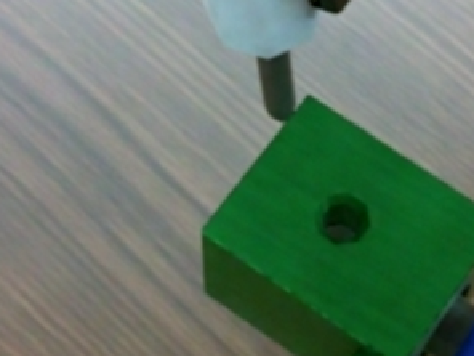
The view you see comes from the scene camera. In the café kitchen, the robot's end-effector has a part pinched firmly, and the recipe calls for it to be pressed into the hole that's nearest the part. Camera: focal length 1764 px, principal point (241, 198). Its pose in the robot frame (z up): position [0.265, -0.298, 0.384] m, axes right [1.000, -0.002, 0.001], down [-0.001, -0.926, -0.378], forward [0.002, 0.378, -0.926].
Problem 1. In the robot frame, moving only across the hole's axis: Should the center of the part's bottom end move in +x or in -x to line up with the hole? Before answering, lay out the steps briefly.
Move right ≈ 10.0 mm, along [0.99, -0.11, 0.00]
Move away from the camera ≈ -6.3 mm, along [0.11, 0.99, 0.00]
x: 10.0 × 0.99 + -6.3 × 0.11 = 9.2 mm
Answer: +x

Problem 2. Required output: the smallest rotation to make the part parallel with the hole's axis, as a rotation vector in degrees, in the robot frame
[1, 5, 0]

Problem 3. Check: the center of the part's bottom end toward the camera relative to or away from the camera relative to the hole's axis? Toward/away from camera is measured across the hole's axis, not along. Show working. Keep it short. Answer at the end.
Lower end at (282, 117), hole at (342, 218)
Gap along the axis ≈ 19.8 mm
Pushed straight in, it lands at (279, 173)
Its miss has a component of 39.2 px away from the camera
Scale that way ≈ 6.19 px/mm
Offset = 39.2 / 6.19 = 6.3 mm
Answer: Away

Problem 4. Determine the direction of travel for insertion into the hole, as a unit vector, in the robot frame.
[0.00, 0.00, -1.00]

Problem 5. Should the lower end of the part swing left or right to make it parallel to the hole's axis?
Left

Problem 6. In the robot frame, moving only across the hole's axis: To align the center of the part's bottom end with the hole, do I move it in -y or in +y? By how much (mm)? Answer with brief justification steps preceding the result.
Move right ≈ 10.0 mm, along [0.99, -0.11, 0.00]
Move away from the camera ≈ -6.3 mm, along [0.11, 0.99, 0.00]
y: 10.0 × -0.11 + -6.3 × 0.99 = -7.3 mm
Answer: -y, 7.3 mm

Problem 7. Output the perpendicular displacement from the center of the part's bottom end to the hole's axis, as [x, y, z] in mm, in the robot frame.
[9.3, -7.4, 0.0]
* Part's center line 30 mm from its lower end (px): (267, 13)
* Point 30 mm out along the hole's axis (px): (354, 135)
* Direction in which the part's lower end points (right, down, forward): [0.08, 0.39, 0.92]
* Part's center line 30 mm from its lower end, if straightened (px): (287, 16)
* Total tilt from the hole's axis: 5 degrees
